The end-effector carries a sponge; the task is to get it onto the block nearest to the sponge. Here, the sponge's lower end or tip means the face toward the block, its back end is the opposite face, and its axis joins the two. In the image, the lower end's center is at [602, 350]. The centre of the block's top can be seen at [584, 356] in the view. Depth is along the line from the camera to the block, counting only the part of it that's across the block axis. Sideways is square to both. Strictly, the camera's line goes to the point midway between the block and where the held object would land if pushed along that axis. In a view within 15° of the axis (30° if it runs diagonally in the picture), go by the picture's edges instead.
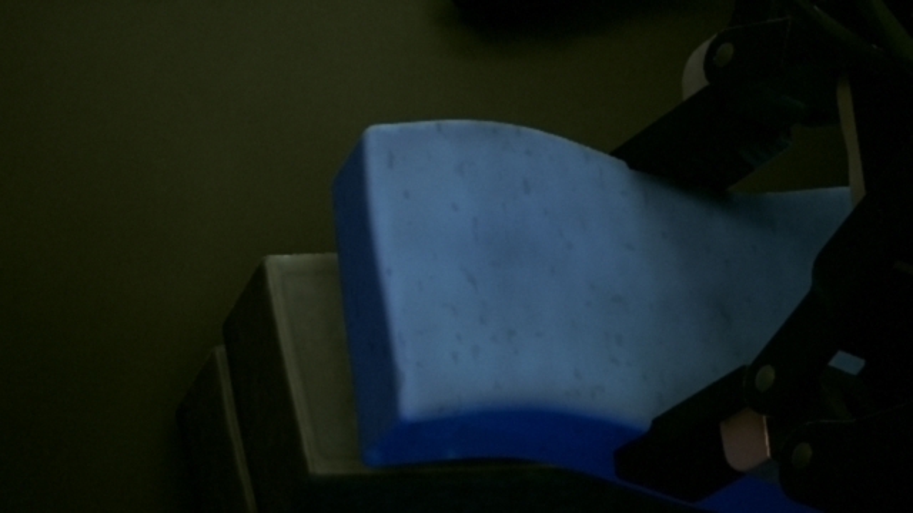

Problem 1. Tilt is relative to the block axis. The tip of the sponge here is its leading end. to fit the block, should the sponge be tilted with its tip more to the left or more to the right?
right
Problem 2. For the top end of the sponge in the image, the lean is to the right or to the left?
right
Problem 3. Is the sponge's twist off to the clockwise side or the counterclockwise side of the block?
clockwise
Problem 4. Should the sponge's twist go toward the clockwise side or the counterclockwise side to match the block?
counterclockwise
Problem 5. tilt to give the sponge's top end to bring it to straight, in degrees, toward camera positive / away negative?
+2°
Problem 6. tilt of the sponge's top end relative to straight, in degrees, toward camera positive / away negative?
-2°
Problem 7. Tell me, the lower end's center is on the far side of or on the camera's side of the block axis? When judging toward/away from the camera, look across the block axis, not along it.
Camera's side
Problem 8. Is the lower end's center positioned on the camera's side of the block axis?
Yes
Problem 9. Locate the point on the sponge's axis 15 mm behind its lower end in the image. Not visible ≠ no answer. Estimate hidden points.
[634, 312]
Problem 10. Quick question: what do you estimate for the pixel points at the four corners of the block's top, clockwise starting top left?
[259, 250], [829, 241], [895, 458], [308, 485]
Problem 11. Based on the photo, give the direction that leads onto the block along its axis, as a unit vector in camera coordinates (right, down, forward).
[-0.33, 0.50, 0.80]
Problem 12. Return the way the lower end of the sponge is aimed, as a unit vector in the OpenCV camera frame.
[-0.38, 0.50, 0.78]
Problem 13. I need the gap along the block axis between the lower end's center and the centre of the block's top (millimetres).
7
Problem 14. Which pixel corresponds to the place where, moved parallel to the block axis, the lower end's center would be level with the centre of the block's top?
[588, 367]
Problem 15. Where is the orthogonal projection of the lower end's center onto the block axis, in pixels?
[597, 339]
